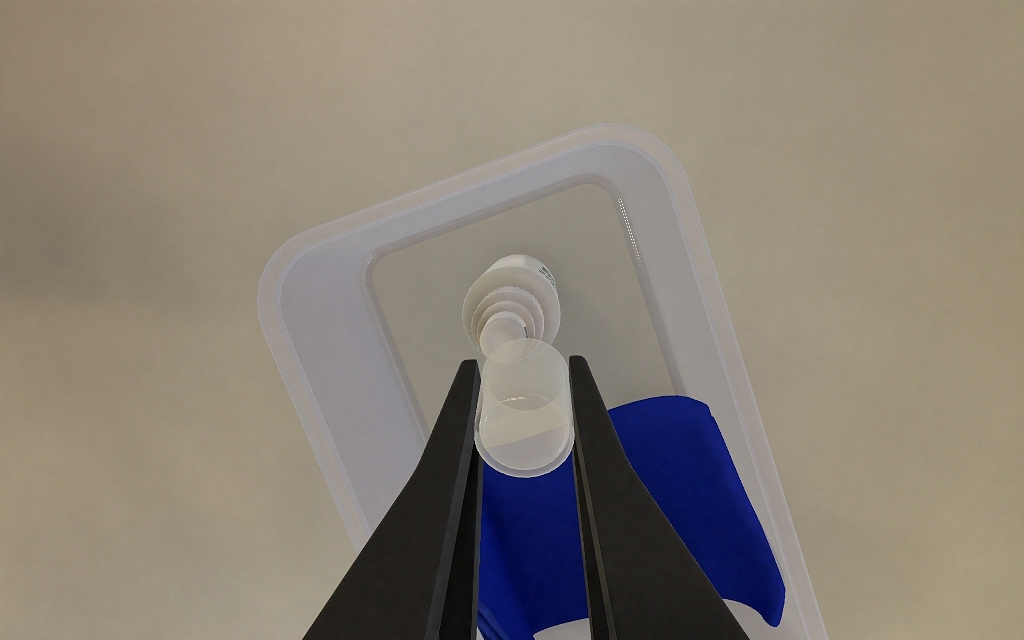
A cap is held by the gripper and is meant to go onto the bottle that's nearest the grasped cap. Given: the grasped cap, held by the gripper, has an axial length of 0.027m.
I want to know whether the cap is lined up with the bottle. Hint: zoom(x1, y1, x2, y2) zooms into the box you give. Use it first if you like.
zoom(440, 300, 620, 480)
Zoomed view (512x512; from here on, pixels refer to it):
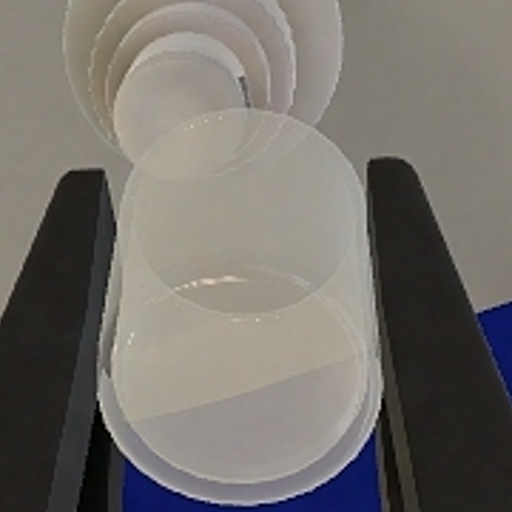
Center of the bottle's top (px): (178, 118)
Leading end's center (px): (243, 217)
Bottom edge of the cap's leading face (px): (243, 322)
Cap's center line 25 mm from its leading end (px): (239, 380)
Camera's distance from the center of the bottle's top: 17.5 cm
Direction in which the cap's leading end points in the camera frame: [0.03, -0.40, 0.92]
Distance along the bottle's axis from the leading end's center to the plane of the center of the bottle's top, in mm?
Unclear when looking along the axis: about 20 to 39 mm. A look from the side would settle it.
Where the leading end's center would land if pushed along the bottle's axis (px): (250, 154)
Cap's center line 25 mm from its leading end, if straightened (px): (234, 305)
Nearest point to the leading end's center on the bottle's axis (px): (160, 175)
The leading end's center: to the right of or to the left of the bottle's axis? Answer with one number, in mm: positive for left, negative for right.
-7
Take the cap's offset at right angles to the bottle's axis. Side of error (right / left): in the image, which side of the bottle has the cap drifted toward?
Right
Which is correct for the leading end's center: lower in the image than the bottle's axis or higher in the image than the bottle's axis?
Lower
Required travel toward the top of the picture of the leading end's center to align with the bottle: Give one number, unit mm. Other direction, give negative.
4
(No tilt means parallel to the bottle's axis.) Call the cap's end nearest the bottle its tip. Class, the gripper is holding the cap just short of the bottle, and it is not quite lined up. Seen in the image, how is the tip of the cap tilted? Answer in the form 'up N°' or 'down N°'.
up 14°
